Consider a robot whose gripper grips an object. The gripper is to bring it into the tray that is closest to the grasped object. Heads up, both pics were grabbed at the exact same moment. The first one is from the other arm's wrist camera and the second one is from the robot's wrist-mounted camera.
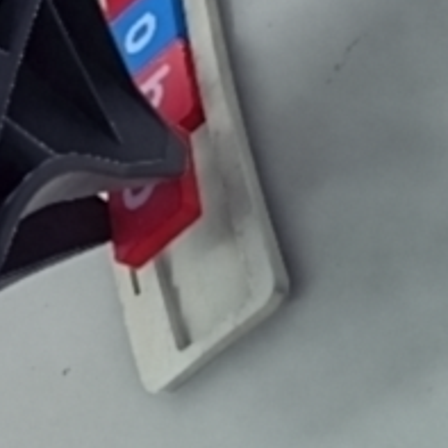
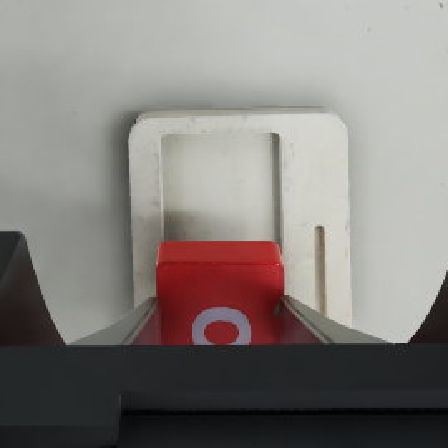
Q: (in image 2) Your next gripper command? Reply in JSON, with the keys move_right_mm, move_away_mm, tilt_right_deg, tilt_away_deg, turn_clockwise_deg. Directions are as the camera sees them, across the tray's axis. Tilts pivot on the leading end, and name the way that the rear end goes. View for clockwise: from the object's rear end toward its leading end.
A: {"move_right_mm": 1.7, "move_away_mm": -4.8, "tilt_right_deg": 0, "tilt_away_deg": -4, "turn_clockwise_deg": -1}

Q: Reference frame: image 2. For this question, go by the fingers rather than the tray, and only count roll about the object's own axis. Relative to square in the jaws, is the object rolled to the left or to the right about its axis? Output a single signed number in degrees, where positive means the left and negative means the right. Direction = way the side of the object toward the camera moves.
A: -1

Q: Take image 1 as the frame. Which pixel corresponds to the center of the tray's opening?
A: (187, 226)

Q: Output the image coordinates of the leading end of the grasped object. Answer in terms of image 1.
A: (162, 200)

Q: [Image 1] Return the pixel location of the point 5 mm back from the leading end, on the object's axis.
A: (150, 195)

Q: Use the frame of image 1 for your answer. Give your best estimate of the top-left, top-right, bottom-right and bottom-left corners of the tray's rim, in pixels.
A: (133, 167), (203, 106), (254, 294), (178, 355)

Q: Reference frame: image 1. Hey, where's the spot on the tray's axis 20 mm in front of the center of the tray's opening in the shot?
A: (144, 211)

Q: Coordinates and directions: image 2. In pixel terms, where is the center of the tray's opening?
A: (223, 254)

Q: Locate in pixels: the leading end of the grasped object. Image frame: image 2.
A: (219, 296)

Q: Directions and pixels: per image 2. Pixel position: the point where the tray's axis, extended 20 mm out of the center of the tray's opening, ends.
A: (225, 297)

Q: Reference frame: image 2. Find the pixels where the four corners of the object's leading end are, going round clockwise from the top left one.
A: (158, 239), (279, 239), (278, 352), (160, 352)

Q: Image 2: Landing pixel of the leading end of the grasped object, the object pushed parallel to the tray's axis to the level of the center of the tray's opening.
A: (218, 271)

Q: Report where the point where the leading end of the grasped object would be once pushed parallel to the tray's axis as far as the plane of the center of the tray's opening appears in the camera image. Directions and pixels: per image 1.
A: (187, 210)

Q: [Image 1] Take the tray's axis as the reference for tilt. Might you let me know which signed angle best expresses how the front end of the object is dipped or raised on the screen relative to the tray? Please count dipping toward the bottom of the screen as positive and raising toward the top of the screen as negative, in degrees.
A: +3°

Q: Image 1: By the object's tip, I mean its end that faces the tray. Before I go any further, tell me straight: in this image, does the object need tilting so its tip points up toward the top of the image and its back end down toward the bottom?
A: Yes
